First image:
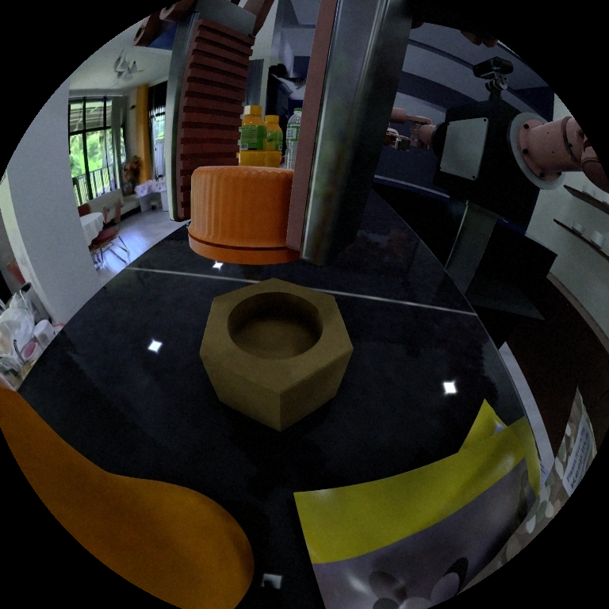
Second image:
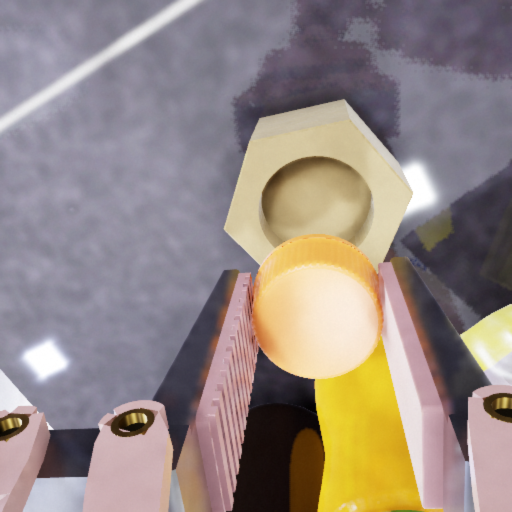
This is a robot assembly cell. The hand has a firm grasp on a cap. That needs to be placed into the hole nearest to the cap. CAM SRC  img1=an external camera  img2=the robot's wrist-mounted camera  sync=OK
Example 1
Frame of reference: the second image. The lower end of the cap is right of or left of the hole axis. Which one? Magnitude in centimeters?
0.0 cm
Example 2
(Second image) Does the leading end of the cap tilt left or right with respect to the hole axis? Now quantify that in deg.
0°
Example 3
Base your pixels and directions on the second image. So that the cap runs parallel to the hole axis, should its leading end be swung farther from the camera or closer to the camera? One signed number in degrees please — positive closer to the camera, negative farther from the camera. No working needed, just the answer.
5
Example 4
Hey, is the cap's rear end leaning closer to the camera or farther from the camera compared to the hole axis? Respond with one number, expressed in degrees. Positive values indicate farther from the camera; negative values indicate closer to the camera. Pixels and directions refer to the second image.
-5
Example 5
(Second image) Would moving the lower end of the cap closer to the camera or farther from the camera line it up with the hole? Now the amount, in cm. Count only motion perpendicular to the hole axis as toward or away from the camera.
0.9 cm closer
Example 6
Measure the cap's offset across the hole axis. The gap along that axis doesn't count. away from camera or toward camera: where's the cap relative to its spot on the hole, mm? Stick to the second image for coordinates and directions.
away from camera, 9 mm
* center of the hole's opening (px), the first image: (275, 320)
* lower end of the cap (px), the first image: (253, 237)
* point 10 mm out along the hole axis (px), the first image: (275, 298)
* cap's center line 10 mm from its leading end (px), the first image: (256, 198)
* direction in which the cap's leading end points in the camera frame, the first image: [-0.14, 0.82, 0.56]
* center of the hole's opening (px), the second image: (315, 212)
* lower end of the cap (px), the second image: (316, 293)
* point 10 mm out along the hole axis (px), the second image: (315, 224)
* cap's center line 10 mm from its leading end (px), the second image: (316, 310)
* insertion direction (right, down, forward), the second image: [0.10, -0.43, 0.90]
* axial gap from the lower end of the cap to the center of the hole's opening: 3.5 cm
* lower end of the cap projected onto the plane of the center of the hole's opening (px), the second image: (315, 239)
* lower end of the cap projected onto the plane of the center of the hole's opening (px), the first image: (258, 334)
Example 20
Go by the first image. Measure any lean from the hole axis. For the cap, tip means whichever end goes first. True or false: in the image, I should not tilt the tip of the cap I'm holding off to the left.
True
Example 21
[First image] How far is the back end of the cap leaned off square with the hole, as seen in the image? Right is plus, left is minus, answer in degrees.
4°
